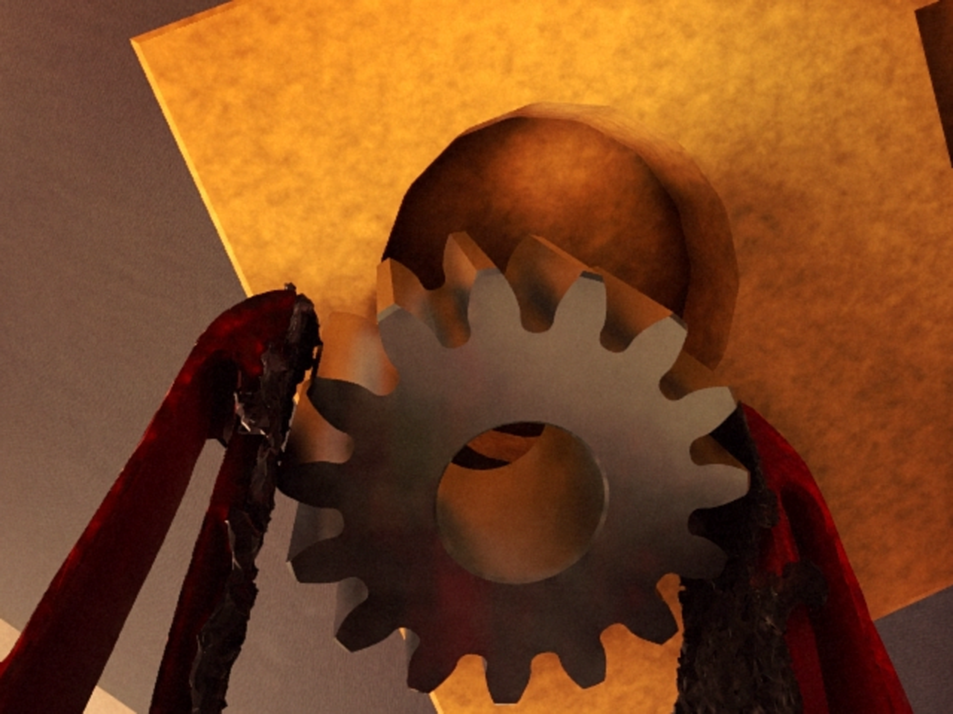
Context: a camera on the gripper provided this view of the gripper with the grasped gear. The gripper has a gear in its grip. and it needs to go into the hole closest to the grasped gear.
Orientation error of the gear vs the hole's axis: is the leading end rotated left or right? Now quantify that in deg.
Right, 1°
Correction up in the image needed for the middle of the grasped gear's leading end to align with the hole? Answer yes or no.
Yes
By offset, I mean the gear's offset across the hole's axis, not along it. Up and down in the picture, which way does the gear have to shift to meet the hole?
Up
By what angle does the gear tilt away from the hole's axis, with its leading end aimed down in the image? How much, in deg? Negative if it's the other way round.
-6
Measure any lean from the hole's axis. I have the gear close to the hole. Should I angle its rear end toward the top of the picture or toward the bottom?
Top
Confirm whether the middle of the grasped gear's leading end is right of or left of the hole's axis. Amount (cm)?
Left, 1.0 cm
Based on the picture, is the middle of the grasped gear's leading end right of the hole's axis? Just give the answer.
No
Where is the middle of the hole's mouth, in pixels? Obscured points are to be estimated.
(564, 292)
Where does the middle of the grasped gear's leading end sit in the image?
(484, 409)
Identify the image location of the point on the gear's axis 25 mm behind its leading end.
(521, 503)
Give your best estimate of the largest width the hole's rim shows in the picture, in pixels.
371 px
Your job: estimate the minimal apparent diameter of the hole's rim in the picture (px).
352 px
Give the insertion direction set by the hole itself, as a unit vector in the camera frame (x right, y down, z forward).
[-0.14, -0.18, 0.97]
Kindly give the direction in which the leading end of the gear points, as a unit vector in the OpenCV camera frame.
[-0.12, -0.27, 0.96]
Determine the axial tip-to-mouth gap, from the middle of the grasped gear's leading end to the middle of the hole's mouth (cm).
0.4 cm
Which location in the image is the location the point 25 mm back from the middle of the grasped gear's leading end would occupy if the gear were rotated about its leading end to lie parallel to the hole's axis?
(528, 477)
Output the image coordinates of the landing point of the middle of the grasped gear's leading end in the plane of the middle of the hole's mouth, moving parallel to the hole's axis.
(480, 402)
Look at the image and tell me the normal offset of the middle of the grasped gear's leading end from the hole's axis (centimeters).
1.7 cm
